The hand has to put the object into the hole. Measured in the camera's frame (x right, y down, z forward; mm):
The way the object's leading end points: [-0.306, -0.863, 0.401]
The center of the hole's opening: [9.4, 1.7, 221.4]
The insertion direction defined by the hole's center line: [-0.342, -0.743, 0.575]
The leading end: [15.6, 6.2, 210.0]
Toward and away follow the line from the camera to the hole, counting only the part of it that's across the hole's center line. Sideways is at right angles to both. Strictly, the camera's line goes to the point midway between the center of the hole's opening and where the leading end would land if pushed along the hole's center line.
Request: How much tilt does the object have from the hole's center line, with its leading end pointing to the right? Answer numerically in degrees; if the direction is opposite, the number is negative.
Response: 5
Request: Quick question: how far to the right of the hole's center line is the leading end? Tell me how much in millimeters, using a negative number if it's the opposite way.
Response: 4
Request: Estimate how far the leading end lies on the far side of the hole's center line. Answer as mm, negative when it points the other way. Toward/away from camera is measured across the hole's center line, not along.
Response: -5
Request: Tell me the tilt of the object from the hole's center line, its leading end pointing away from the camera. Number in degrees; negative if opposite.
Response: -11
